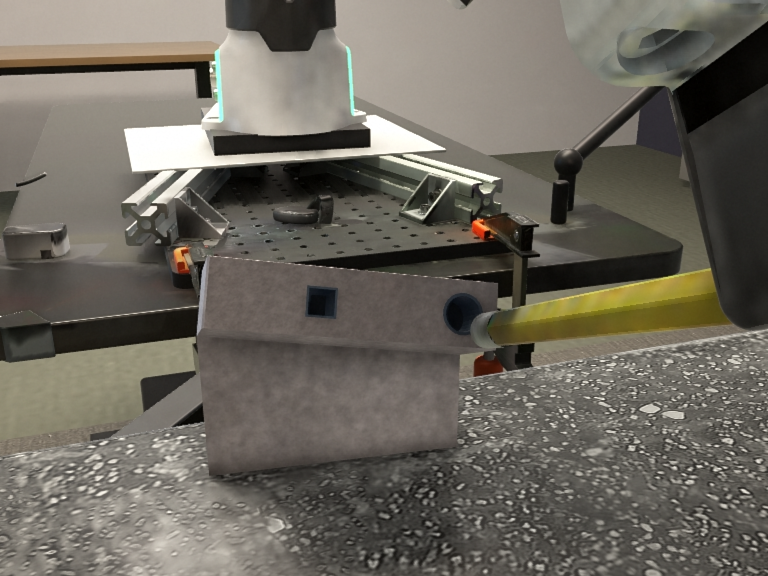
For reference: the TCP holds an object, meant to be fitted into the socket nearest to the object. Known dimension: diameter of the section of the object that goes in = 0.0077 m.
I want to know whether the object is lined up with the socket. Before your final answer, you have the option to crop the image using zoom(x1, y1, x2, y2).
zoom(400, 260, 570, 430)
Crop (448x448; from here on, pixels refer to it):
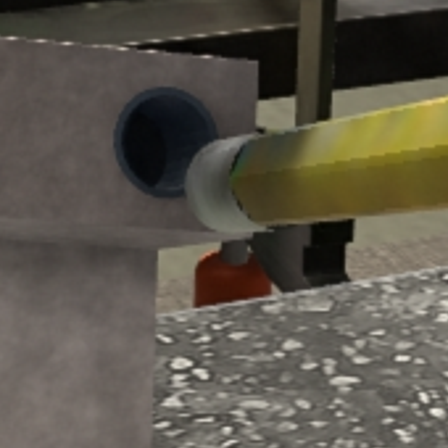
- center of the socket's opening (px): (166, 142)
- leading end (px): (219, 187)
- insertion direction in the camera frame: [-0.26, 0.12, 0.96]
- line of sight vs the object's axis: 21°
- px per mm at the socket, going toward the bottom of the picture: 11.0
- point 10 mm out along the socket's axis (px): (208, 131)
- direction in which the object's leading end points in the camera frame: [-0.24, 0.10, 0.97]
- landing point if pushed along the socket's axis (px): (151, 200)
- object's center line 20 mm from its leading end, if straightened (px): (322, 167)

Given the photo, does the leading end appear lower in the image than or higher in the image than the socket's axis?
lower

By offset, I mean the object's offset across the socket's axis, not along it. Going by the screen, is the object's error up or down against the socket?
The error is down on the screen.

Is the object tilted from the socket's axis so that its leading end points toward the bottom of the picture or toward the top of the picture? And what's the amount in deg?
up, 1°

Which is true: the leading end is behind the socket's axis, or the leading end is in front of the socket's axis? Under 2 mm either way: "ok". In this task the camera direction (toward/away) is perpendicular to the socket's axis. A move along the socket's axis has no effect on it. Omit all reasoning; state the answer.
in front

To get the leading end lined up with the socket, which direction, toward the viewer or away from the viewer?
away

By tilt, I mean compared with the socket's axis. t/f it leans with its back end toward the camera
true

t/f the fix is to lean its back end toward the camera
false
